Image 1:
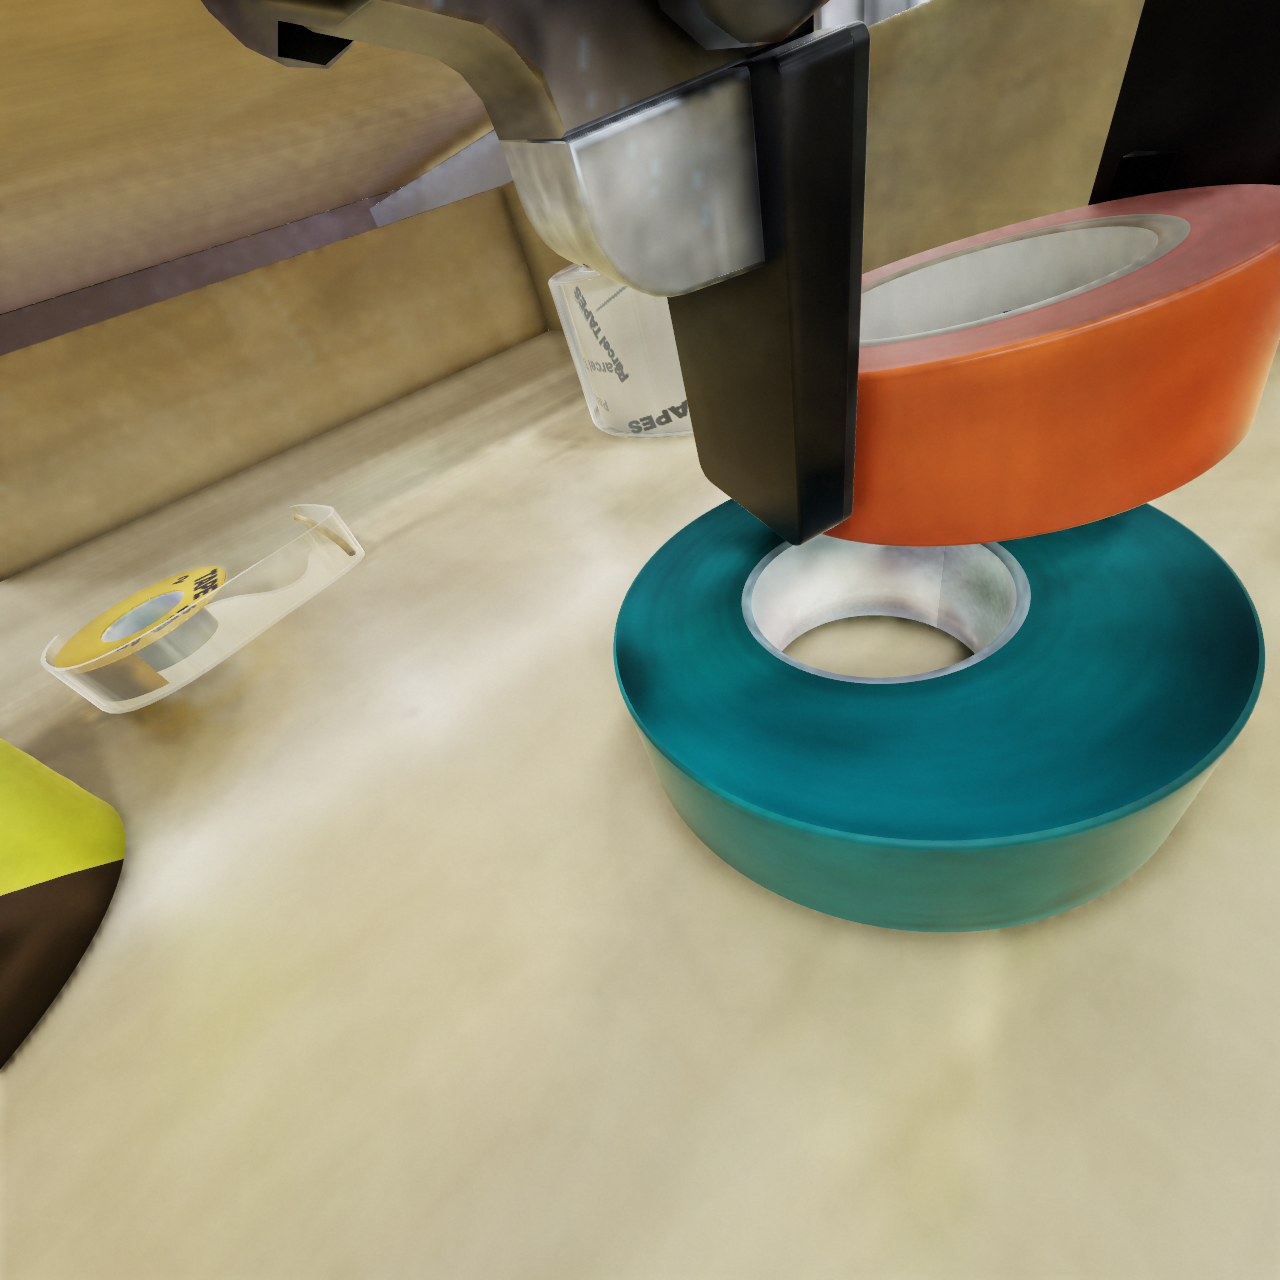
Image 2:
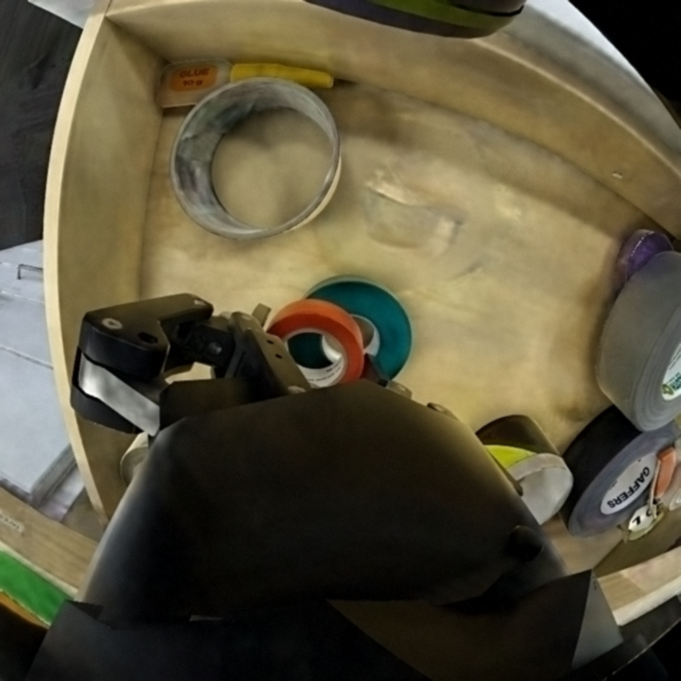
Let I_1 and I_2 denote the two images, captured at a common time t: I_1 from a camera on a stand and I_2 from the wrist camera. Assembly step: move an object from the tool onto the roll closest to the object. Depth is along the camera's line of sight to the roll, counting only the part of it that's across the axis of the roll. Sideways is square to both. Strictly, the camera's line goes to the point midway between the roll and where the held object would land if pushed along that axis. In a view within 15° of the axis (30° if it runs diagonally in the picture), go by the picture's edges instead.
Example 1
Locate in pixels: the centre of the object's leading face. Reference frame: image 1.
[965, 438]
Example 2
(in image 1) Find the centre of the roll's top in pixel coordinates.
[872, 584]
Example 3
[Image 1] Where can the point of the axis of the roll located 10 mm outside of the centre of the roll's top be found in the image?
[872, 519]
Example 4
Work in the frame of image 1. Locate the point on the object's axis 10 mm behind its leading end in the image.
[966, 360]
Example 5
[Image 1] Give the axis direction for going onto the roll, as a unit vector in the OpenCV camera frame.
[0.26, 0.73, 0.63]
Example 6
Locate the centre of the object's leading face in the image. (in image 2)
[313, 343]
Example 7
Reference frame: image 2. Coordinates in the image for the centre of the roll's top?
[350, 343]
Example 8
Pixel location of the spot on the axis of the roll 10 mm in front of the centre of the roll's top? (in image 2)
[350, 350]
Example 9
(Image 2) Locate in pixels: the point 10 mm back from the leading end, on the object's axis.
[312, 352]
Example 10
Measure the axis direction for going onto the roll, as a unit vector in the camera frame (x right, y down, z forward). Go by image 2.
[0.00, -0.38, 0.93]
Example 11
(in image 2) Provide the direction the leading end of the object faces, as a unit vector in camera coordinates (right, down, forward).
[0.01, -0.46, 0.89]
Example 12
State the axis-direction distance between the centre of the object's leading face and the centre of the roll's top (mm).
11
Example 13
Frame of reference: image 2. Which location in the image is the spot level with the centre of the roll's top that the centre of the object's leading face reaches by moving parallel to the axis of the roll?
[315, 336]
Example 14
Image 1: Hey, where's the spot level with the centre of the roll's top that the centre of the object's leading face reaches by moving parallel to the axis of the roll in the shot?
[957, 510]
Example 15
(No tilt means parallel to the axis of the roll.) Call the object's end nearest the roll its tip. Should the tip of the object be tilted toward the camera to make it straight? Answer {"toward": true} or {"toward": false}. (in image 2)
{"toward": false}
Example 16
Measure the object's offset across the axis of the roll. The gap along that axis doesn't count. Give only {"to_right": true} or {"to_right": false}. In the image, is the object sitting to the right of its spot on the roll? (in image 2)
{"to_right": false}
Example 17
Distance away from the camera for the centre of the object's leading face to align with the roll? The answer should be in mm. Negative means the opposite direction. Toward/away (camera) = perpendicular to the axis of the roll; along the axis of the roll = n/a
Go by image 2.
3
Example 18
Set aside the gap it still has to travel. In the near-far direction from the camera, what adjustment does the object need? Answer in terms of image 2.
Move it farther from the camera.
